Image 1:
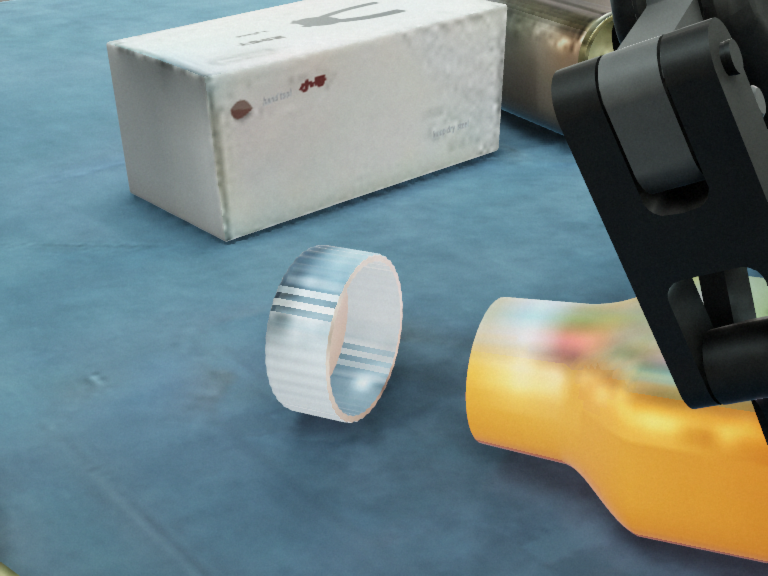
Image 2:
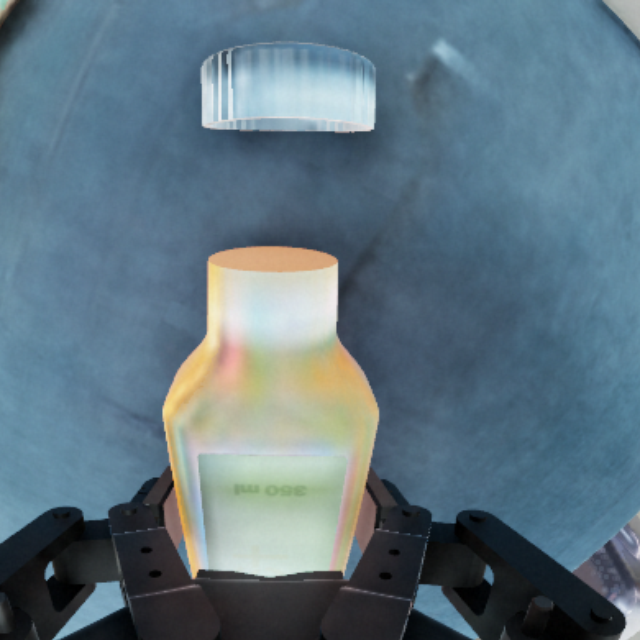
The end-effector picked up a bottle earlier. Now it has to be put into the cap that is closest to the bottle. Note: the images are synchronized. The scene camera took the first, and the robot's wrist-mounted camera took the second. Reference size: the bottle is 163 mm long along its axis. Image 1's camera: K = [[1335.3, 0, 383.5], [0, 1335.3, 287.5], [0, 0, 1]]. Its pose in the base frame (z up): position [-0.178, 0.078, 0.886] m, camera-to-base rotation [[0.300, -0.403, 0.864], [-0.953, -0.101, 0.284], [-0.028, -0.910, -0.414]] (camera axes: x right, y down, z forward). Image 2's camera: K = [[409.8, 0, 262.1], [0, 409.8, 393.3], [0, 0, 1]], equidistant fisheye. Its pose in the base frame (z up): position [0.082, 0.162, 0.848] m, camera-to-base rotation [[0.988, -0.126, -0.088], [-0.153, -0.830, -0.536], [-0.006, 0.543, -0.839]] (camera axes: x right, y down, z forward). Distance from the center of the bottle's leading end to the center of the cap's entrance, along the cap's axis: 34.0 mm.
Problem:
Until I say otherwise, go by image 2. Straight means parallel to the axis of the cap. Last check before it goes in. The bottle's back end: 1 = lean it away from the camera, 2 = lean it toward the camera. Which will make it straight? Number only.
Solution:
1

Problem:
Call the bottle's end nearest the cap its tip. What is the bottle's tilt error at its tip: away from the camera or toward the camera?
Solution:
The tip is off by 2° away from the camera.

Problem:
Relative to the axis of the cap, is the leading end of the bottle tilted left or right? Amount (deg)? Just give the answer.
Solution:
0°

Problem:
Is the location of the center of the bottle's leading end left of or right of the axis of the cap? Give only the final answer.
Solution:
Left

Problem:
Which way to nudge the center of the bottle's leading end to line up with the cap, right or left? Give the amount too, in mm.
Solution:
Right, 3.6 mm
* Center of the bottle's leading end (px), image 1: (495, 370)
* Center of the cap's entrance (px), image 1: (366, 338)
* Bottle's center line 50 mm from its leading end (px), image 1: (719, 406)
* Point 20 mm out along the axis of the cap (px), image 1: (444, 353)
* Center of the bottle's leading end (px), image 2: (273, 257)
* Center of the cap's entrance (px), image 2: (288, 125)
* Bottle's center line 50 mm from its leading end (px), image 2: (270, 420)
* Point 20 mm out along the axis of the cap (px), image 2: (287, 203)
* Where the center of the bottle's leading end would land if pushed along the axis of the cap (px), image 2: (273, 124)
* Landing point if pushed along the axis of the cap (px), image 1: (359, 343)

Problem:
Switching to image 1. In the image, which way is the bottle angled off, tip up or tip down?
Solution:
Tip down

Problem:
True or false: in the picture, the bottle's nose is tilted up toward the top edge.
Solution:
False
